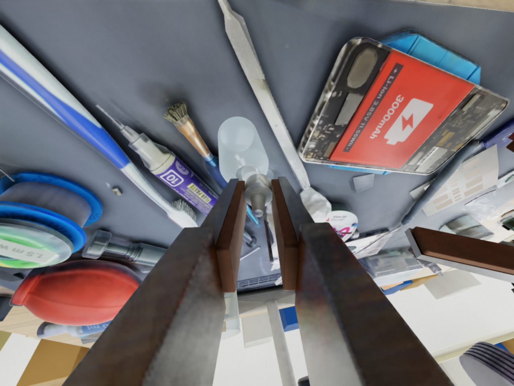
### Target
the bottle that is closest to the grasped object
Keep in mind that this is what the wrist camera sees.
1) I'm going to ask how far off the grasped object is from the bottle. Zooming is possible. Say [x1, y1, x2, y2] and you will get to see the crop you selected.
[200, 150, 300, 250]
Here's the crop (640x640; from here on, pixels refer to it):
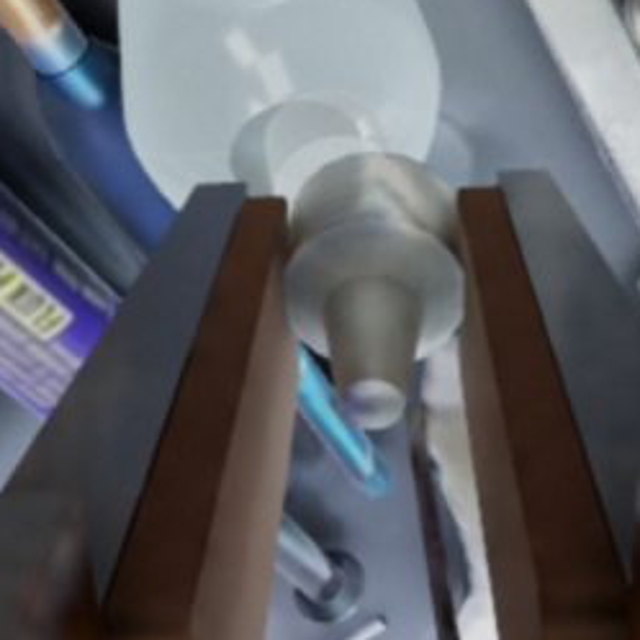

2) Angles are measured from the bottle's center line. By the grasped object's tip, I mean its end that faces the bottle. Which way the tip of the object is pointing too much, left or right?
It points too much to the right.

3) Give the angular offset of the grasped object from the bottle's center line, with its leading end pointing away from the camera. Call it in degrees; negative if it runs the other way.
10

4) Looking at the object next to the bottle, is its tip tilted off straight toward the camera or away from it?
Its tip is tilted off away from the camera.

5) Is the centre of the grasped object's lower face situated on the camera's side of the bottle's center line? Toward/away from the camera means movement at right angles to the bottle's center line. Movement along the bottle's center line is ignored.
no

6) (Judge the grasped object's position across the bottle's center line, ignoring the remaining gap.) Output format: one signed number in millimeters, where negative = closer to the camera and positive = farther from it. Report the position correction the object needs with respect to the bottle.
-0.9

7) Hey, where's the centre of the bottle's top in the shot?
(335, 186)

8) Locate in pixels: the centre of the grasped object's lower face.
(375, 225)

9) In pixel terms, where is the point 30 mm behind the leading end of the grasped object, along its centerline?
(367, 534)

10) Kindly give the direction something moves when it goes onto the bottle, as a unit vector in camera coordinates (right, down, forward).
[-0.19, -0.68, 0.71]

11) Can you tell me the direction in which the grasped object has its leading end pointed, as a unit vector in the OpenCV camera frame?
[0.02, -0.59, 0.81]

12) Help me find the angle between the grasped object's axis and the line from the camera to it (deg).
34°

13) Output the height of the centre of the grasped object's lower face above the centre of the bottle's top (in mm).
4.7 mm

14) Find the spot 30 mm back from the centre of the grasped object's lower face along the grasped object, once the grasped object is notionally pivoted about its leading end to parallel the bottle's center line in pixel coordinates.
(481, 570)

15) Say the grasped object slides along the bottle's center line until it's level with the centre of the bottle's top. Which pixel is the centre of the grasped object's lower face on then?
(363, 187)
